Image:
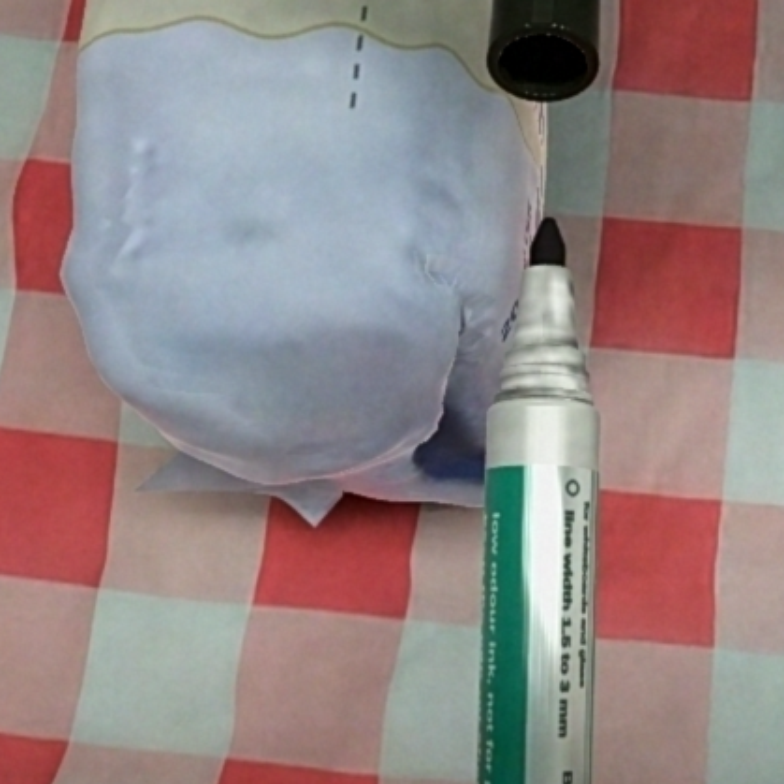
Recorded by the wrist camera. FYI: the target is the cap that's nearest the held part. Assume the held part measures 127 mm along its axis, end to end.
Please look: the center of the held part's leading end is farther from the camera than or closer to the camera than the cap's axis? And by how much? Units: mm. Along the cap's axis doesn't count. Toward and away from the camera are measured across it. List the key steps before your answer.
Leading end at (548,218), cap at (542,66)
Gap along the axis ≈ 23.9 mm
Pushed straight in, it lands at (556,69)
Its miss has a component of 1.8 px farther from the camera
Scale that way ≈ 4.72 px/mm
Offset = 1.8 / 4.72 = 0.4 mm
=> 0.4 mm farther

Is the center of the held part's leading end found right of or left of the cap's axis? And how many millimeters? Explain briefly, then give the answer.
Leading end at (548,218), cap at (542,66)
Gap along the axis ≈ 23.9 mm
Pushed straight in, it lands at (556,69)
Its miss has a component of 13.9 px right
Scale that way ≈ 6.96 px/mm
Offset = 13.9 / 6.96 = 2.0 mm
=> 2.0 mm right

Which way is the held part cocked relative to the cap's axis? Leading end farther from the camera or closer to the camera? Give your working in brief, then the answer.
If it were straight, the held part would be seen about 59° from end-on
It's seen about 70° from end-on
Its rear end leans 70 - 59 = 11° farther from the camera, so its leading end points closer to the camera
=> closer
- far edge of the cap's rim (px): (541,95)
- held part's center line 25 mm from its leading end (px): (544,397)
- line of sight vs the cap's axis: 52 degrees
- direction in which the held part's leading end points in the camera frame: [0.03, -1.00, 0.02]
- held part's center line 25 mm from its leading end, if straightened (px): (540,386)
